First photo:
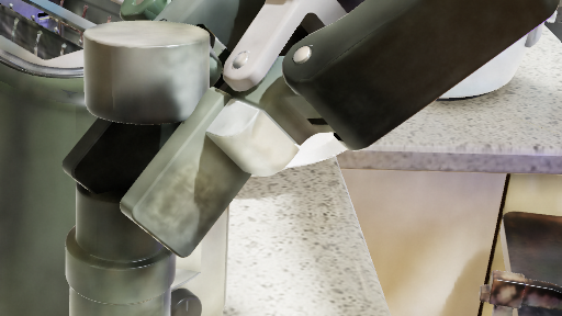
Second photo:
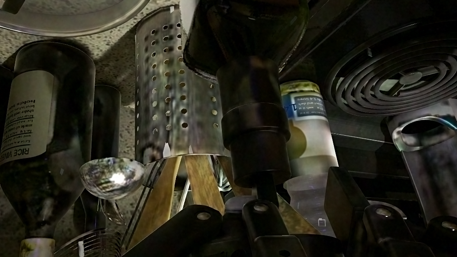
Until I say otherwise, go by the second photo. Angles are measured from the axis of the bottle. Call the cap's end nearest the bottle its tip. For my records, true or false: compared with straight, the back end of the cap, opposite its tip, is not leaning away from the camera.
True
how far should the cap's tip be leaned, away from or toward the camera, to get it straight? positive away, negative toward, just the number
-4°
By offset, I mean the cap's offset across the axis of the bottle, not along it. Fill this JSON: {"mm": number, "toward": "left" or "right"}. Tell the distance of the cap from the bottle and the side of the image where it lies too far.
{"mm": 12, "toward": "right"}
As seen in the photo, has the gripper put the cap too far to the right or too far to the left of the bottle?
It has put it too far to the right.
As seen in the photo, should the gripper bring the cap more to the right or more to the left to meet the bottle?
It should bring it more to the left.
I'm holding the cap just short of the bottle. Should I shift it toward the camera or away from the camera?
I should shift it toward the camera.
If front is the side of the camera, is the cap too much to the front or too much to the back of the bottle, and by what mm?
Too much to the back, 2 mm.
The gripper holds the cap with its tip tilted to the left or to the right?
The tip is tilted to the right.
